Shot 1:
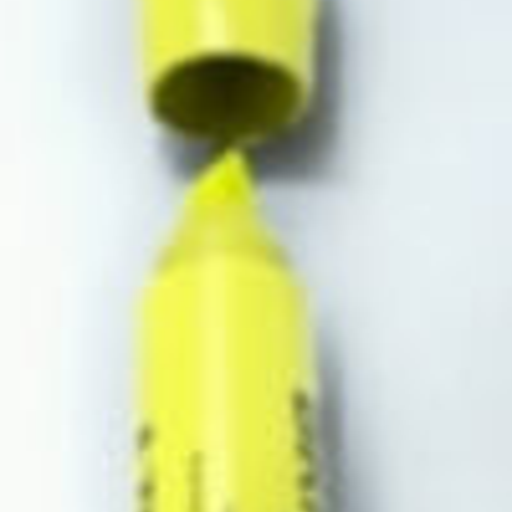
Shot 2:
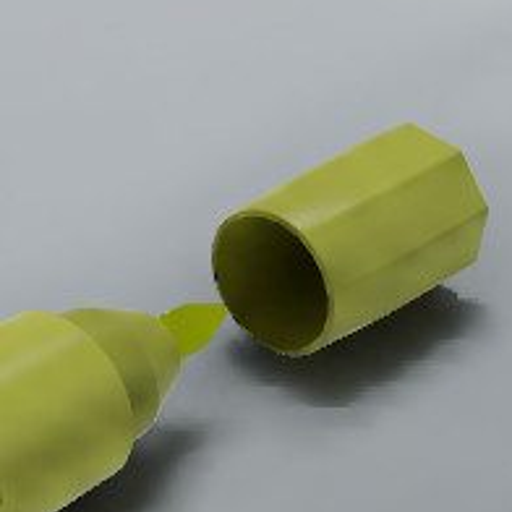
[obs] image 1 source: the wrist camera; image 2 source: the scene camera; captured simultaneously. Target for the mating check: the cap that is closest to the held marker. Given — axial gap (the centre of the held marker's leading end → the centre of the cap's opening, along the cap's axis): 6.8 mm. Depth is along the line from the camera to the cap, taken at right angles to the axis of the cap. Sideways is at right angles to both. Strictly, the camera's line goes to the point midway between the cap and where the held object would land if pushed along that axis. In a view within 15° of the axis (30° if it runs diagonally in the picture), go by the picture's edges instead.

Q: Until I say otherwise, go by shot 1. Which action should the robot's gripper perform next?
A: It's lined up and straight, so guide it straight in.
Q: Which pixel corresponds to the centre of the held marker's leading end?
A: (221, 158)
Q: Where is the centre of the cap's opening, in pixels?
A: (226, 99)
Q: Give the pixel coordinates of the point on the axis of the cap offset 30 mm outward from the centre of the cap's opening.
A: (230, 372)
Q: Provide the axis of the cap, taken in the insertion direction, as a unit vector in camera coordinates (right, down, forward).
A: [-0.03, -0.79, 0.61]
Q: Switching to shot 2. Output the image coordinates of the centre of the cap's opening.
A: (270, 283)
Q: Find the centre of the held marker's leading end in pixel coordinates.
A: (213, 313)
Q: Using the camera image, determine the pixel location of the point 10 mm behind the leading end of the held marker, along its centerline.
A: (125, 362)
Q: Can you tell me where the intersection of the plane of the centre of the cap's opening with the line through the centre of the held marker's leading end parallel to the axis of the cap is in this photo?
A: (266, 284)
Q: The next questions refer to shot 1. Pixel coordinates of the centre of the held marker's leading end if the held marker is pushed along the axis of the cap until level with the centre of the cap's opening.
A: (221, 100)
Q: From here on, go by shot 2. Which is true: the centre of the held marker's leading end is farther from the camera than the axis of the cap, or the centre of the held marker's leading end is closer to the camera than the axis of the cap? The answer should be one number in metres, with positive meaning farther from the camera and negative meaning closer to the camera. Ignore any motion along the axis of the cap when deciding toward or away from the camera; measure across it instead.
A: +0.001
